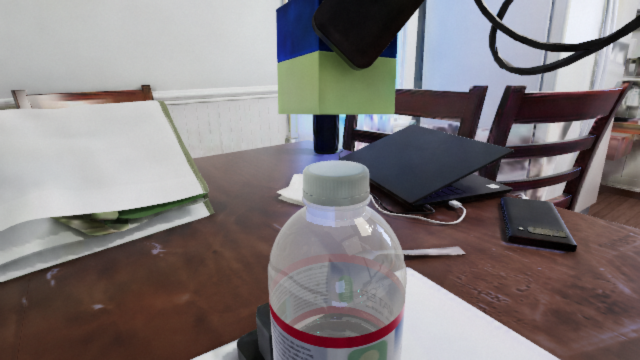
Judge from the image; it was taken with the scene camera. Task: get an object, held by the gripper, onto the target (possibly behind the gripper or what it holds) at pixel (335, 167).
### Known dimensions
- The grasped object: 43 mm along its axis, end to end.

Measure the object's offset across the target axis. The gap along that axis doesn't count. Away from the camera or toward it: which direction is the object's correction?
Away from the camera.

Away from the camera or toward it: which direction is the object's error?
Toward the camera.

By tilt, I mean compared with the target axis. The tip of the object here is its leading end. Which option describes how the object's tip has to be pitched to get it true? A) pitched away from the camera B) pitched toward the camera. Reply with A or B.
A

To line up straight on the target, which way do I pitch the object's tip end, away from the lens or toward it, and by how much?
Away from the lens, 7°
